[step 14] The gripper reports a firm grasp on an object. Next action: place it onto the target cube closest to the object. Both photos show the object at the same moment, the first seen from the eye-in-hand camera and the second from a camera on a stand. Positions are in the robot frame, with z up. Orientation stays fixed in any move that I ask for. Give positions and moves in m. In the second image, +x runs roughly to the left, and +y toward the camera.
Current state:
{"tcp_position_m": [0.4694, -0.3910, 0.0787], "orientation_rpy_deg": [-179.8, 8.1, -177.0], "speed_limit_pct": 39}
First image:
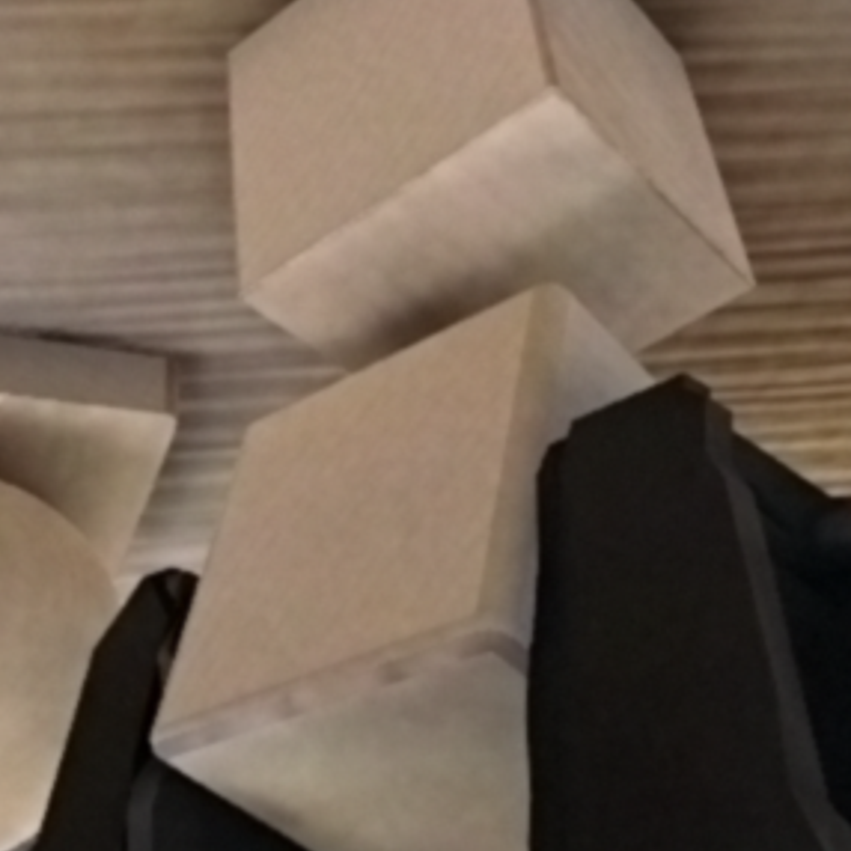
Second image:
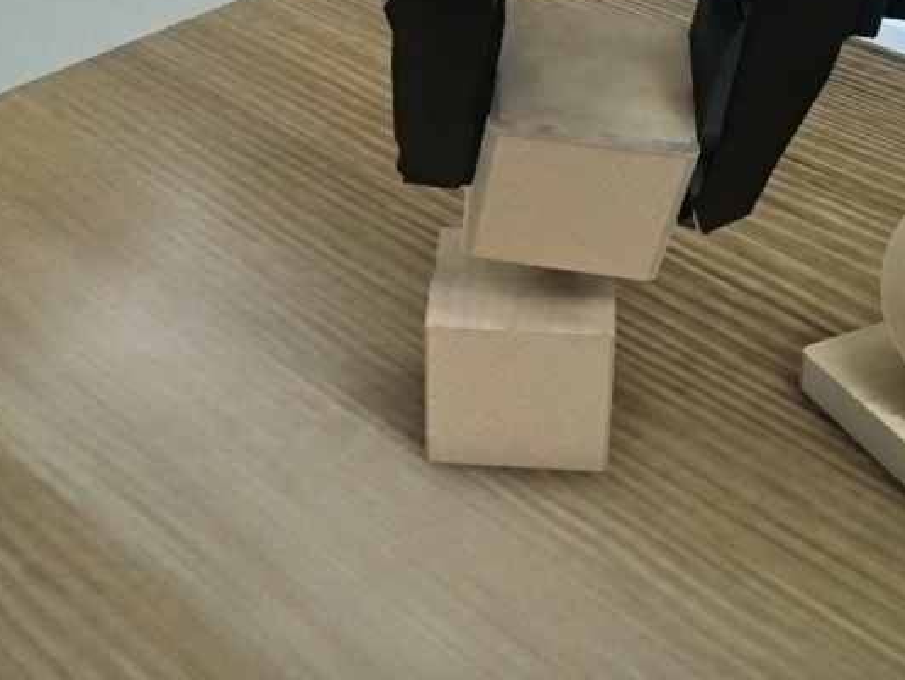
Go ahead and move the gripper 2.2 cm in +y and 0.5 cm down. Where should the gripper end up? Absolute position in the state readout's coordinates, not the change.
[0.4694, -0.3690, 0.0737]
